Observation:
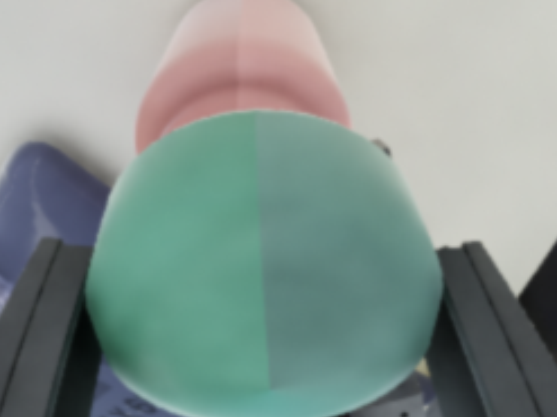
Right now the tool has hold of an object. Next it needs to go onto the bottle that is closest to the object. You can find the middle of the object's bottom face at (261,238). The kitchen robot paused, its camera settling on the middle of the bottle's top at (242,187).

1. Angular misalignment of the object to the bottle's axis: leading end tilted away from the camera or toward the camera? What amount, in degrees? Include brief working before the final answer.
If it were straight, the object would be seen about 42° from end-on
It's seen about 42° from end-on
Its tail end leans 42 - 42 = 0°
Final answer: 0 degrees
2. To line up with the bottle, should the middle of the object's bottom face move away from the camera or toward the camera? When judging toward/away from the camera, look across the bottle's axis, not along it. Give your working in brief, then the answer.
Leading end at (261,238), bottle at (242,187)
Gap along the axis ≈ 32.8 mm
Pushed straight on, it lands at (258,163)
Its miss has a component of 23.7 px toward the camera
Scale that way ≈ 2.74 px/mm
Offset = 23.7 / 2.74 = 8.6 mm
Final answer: away
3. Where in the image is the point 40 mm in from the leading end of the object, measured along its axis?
(270,385)
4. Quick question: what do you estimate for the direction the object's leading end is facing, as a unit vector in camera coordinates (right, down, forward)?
[-0.10, -0.49, 0.87]
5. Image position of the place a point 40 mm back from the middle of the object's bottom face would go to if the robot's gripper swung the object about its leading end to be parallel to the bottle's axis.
(269,385)
